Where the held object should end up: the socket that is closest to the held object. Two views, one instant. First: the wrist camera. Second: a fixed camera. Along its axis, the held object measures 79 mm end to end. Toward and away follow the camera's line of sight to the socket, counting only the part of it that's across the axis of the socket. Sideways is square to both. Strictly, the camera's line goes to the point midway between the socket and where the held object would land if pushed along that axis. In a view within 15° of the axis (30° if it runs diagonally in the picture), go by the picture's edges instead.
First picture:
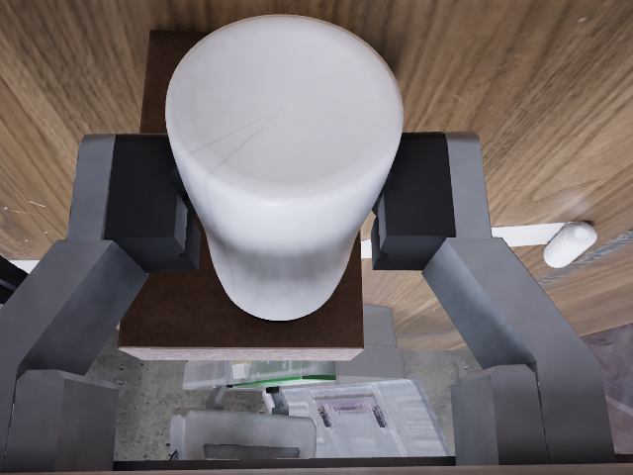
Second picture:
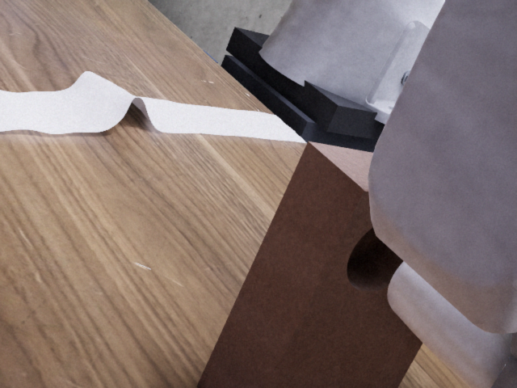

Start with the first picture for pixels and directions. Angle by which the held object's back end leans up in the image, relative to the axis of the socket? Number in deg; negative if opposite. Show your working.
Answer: Leading end at (280, 267)
50 mm back along its center line: (282, 191)
If it were straight, that would be at (282, 194)
The difference has a component of 3.4 px up in the image
At about 5.26 px/mm, that's 3.4 / 5.26 = 0.6 mm
Its back end leans asin(0.6 / 50) = 1° that way, so its leading end points down in the image
So: 1

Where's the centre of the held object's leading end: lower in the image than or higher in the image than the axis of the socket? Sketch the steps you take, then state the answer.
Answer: Leading end at (280, 267), socket at (279, 271)
Gap along the axis ≈ 17.7 mm
Pushed straight in, it lands at (279, 282)
Its miss has a component of 11.4 px down in the image
Scale that way ≈ 3.35 px/mm
Offset = 11.4 / 3.35 = 3.4 mm
So: lower

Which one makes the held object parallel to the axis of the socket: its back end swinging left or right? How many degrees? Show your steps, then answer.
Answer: Leading end at (280, 267)
50 mm back along its center line: (282, 191)
If it were straight, that would be at (282, 194)
The difference has a component of 0.2 px left
At about 5.68 px/mm, that's 0.2 / 5.68 = 0.0 mm
Its back end leans asin(0.0 / 50) = 0° that way
So: 0°
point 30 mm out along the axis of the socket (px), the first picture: (280, 240)
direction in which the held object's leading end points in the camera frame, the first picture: [-0.07, 0.32, 0.95]
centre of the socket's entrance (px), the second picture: (386, 254)
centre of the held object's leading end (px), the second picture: (425, 276)
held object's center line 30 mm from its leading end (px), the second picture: (489, 337)
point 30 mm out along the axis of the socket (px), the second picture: (445, 309)
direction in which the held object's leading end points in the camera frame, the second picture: [-0.49, -0.52, 0.70]
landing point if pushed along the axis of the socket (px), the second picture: (391, 246)
